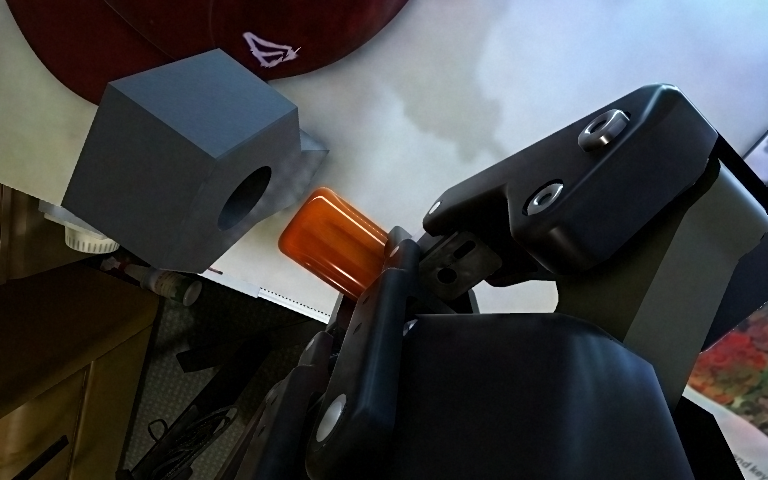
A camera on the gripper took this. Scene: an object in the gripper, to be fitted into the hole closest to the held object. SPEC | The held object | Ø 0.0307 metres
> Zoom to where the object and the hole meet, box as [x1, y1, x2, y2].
[160, 30, 430, 300]
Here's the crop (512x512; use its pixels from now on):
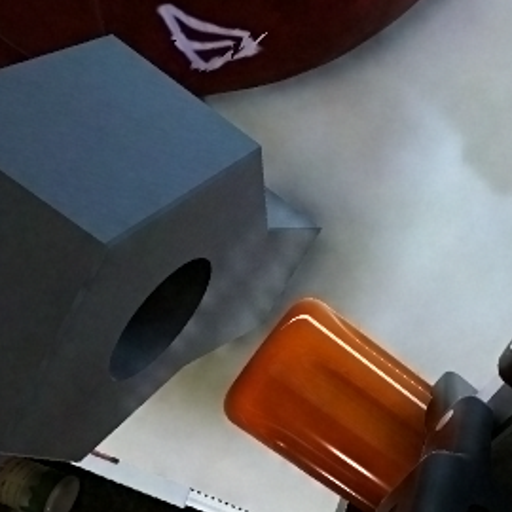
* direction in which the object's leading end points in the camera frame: [-0.78, -0.59, -0.21]
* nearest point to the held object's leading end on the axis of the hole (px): (247, 378)
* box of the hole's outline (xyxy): [109, 257, 211, 380]
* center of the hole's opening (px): (163, 319)
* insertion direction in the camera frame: [-0.81, -0.58, -0.09]
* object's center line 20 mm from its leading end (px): (339, 406)
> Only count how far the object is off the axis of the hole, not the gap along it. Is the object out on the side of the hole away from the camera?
No
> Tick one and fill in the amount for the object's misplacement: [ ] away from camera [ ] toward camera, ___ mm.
Toward camera, 9.5 mm
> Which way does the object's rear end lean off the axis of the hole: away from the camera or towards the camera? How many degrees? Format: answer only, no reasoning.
7° away
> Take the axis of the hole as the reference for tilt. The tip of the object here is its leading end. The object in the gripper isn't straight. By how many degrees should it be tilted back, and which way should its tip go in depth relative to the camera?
7°, tip away from the camera
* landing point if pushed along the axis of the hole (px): (170, 286)
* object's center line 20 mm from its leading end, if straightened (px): (340, 406)
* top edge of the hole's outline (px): (209, 260)
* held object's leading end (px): (260, 349)
